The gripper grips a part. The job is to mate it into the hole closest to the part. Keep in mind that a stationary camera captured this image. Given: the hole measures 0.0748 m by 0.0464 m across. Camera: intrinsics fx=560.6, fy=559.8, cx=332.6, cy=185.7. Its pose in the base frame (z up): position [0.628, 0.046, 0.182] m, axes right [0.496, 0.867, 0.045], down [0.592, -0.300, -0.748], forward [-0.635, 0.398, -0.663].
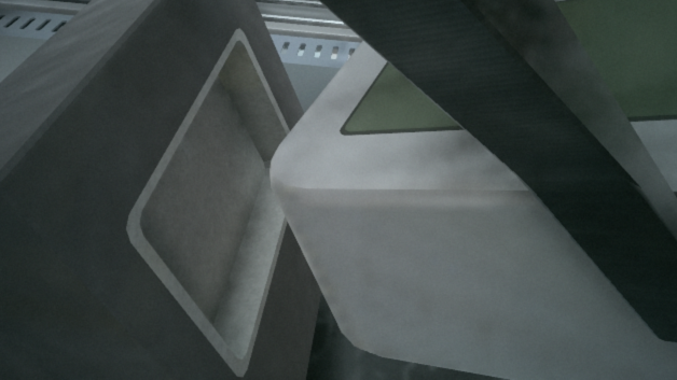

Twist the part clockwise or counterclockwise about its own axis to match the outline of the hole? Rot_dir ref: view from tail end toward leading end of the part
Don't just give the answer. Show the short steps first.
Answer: Across its leading end, its midline runs from [326, 81] to [381, 232]
Matched to the hole, that would run from [323, 84] to [383, 228]
So it's rolled about 4° clockwise
Final answer: counterclockwise
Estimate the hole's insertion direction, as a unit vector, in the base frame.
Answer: [-0.56, -0.74, -0.37]
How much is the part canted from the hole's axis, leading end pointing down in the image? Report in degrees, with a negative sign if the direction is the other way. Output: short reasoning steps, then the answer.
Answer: Leading end at [356, 163]
50 mm back along its center line: [586, 159]
If it were straight, that would be at [583, 120]
The difference has a component of 36.5 px down in the image
At about 4.98 px/mm, that's 36.5 / 4.98 = 7.3 mm
Its tail end leans asin(7.3 / 50) = 8° that way, so its leading end points up in the image
Final answer: -8
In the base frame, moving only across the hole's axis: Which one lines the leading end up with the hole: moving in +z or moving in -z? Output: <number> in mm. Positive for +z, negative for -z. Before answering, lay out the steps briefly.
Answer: Move down in the image ≈ -0.2 mm, along [0.65, -0.12, -0.75]
Move away from the camera ≈ 0.0 mm, along [-0.51, 0.66, -0.55]
z: -0.2 × -0.75 + 0.0 × -0.55 = 0.2 mm
Final answer: +0.2
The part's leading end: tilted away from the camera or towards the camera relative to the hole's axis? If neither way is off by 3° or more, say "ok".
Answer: away
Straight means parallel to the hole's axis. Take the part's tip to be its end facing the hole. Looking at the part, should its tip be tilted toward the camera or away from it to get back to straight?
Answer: toward
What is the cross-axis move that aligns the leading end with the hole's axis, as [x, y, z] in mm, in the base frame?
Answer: [-0.1, 0.0, 0.2]
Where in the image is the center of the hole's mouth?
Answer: [241, 184]
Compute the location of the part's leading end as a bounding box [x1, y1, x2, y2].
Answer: [258, 21, 416, 323]
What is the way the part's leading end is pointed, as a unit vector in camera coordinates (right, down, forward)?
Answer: [-0.86, 0.00, 0.51]
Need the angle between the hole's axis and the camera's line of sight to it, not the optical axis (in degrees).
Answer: 63°
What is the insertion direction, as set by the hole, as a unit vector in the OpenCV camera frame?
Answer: [-0.94, 0.17, 0.31]
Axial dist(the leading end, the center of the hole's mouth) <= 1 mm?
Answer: no
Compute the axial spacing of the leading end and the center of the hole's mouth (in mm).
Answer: 30.7 mm
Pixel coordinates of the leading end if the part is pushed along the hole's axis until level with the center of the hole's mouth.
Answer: [241, 185]
